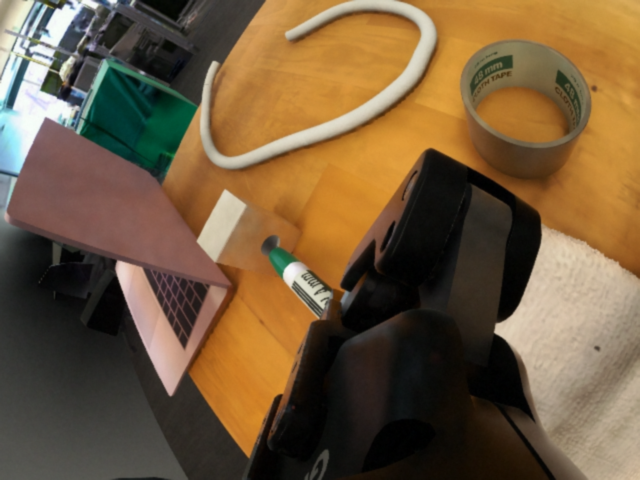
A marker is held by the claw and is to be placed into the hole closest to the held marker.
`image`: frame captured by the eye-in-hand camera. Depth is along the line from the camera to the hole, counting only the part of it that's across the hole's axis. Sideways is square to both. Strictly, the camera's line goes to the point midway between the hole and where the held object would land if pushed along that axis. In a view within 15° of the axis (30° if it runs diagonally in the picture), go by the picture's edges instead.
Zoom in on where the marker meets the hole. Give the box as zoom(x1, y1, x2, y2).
zoom(210, 200, 340, 330)
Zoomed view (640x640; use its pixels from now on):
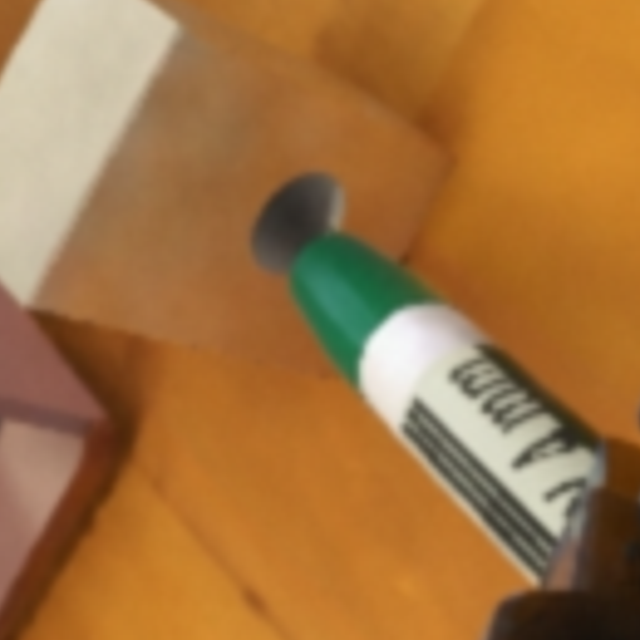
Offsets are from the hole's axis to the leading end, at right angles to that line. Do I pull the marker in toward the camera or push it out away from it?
Push it out away from the camera, 1.9 mm.
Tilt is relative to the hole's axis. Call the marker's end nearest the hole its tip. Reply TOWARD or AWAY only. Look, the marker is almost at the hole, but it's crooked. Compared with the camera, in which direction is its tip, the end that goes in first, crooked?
AWAY
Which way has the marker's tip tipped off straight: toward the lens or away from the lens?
Away from the lens, by 21°.
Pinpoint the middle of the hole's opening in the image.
[298, 224]
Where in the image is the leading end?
[328, 271]
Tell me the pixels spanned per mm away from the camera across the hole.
4.1
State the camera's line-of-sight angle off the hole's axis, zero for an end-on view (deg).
50
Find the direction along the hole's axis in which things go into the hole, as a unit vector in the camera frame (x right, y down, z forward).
[-0.69, -0.47, 0.55]
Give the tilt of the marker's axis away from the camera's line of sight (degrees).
31
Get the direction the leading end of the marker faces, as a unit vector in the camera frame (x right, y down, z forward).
[-0.47, -0.33, 0.82]
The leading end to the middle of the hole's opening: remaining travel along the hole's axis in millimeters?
12.0 mm
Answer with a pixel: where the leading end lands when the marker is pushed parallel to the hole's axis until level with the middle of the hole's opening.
[281, 232]
